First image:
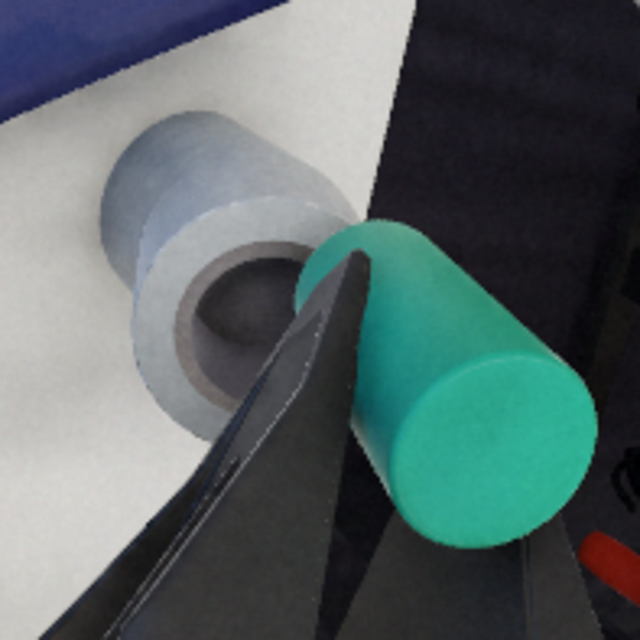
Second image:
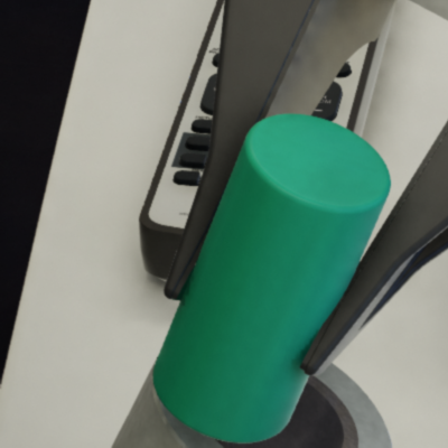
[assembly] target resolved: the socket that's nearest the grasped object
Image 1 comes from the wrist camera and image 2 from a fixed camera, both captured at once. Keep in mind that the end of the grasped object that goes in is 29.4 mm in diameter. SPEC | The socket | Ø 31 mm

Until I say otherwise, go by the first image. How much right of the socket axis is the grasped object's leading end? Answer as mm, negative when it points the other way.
20.3
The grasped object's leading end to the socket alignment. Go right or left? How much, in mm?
left, 20.3 mm
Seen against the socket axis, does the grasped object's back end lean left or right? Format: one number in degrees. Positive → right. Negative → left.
4
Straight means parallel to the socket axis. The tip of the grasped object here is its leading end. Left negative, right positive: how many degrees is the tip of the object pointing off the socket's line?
-4°
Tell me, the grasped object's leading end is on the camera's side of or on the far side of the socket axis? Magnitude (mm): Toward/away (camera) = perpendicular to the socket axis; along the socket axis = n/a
camera's side, 4.0 mm
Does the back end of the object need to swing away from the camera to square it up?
No
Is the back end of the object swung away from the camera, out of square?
Yes
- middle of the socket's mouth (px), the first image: (270, 333)
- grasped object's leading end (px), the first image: (371, 295)
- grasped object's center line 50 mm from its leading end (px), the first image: (471, 416)
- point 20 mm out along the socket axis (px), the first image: (281, 376)
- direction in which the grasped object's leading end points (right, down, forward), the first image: [-0.30, -0.19, 0.94]
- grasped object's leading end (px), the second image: (221, 394)
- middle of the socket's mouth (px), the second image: (274, 414)
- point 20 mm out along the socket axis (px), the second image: (312, 344)
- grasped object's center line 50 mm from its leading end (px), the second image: (299, 204)
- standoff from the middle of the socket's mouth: 10.9 mm
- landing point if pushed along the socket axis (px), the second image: (201, 433)
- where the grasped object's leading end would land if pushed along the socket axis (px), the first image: (360, 276)
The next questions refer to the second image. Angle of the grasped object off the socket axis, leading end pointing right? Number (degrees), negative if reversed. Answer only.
4
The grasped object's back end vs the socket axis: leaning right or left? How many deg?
left, 4°
